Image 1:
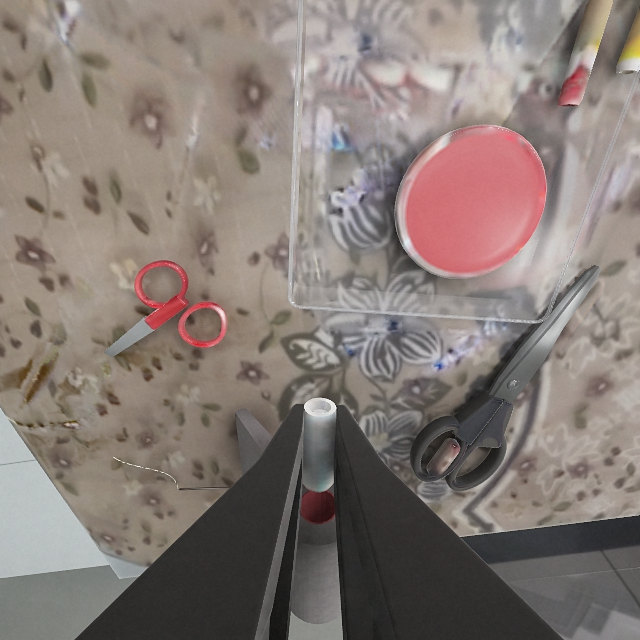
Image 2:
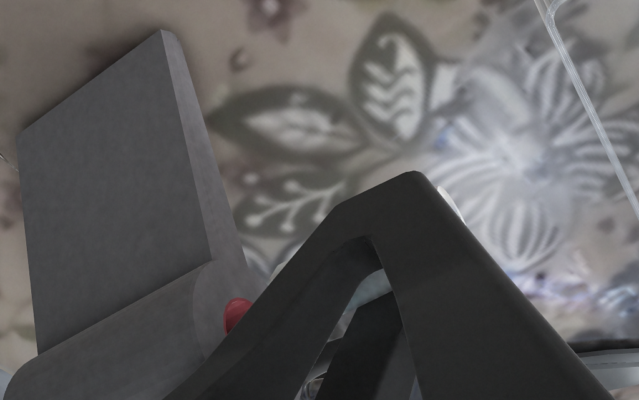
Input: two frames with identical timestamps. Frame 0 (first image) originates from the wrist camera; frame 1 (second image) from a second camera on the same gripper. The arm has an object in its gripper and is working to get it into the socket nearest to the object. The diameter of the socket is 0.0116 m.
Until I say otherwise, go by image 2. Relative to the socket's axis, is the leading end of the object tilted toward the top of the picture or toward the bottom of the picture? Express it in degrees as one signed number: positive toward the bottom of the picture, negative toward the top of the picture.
0.7

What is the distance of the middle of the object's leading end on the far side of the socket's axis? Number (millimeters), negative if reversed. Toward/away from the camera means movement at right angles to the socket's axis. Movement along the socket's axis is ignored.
3

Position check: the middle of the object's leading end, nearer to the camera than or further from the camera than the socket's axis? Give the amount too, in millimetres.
3 mm further

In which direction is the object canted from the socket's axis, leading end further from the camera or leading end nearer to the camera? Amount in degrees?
3.0° nearer

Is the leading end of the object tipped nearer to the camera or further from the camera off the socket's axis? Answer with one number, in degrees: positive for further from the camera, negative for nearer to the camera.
-3.0
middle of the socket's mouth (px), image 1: (318, 505)
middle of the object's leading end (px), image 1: (317, 480)
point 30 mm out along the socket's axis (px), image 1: (318, 432)
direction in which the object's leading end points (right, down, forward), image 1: [-0.03, 0.93, 0.37]
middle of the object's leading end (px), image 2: (287, 301)
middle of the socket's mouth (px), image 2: (251, 337)
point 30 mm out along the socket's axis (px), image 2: (425, 252)
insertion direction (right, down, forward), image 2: [-0.81, 0.44, 0.39]
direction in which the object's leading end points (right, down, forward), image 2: [-0.82, 0.46, 0.34]
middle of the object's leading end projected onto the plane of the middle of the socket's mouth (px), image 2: (254, 317)
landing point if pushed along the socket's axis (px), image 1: (317, 494)
